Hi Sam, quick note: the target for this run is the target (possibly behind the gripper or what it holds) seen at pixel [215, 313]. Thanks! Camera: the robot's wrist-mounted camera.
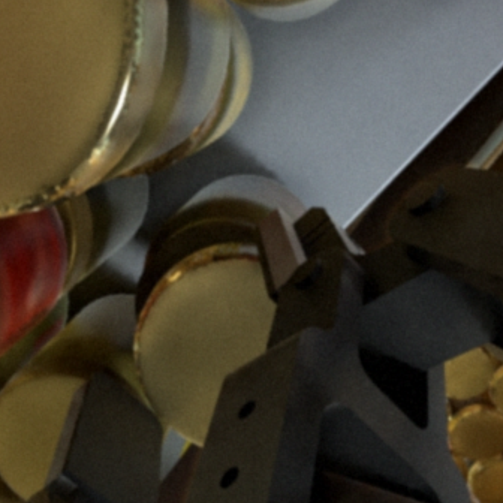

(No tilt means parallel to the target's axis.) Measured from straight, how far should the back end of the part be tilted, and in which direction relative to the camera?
3°, away from the camera

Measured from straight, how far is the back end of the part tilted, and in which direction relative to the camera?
3°, toward the camera

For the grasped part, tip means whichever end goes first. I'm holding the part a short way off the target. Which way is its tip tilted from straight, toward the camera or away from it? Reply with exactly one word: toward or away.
away

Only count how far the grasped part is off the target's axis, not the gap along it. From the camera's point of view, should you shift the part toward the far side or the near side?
The near side

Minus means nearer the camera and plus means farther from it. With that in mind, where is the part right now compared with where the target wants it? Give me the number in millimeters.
+1.8 mm

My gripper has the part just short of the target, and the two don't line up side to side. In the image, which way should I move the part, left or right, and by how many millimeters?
Left, 9.1 mm

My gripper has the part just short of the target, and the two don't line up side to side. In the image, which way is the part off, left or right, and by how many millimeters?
Right, 9.1 mm

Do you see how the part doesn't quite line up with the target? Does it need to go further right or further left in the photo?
It needs to go further left.
